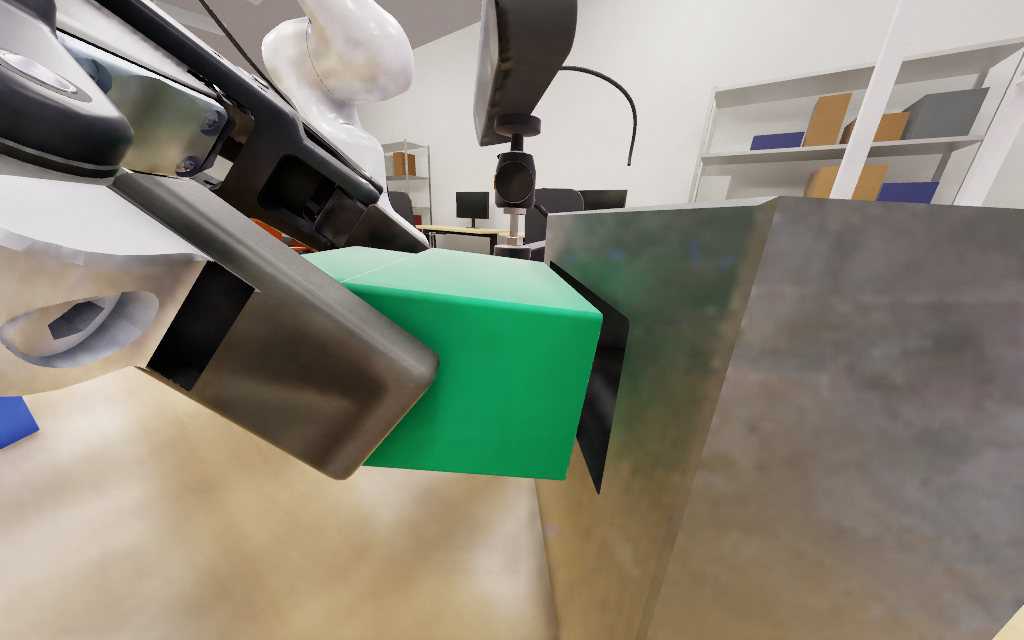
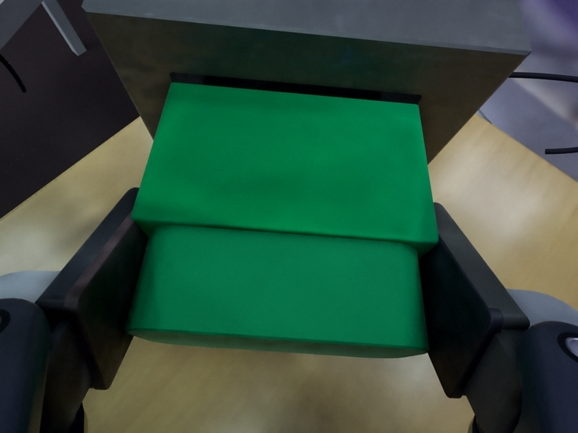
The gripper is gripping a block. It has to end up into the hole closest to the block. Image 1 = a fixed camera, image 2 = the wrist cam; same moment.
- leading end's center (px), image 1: (550, 337)
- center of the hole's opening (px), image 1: (566, 340)
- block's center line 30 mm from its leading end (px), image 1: (433, 323)
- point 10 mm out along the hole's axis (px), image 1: (528, 339)
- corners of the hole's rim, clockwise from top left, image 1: (550, 259), (630, 320), (598, 498), (542, 347)
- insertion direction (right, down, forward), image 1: [1.00, 0.02, 0.07]
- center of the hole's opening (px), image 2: (292, 123)
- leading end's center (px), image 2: (291, 134)
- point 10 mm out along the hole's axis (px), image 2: (291, 152)
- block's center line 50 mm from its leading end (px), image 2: (279, 307)
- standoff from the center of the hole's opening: 4 mm
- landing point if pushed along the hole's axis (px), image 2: (292, 122)
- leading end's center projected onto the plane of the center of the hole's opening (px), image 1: (566, 337)

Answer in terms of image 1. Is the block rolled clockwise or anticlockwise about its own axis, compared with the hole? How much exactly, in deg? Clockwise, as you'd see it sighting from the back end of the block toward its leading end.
anticlockwise, 0.9°

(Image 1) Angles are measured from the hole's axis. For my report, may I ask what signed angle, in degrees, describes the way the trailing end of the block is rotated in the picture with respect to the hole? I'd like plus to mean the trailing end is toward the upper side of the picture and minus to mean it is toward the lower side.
+5.1°

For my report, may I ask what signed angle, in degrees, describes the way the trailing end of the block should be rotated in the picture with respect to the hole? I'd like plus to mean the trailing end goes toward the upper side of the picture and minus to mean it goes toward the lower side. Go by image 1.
-5.1°

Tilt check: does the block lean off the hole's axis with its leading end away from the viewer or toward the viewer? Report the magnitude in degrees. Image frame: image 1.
away, 1.1°

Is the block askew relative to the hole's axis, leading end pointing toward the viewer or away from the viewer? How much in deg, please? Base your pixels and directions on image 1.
away, 1.1°
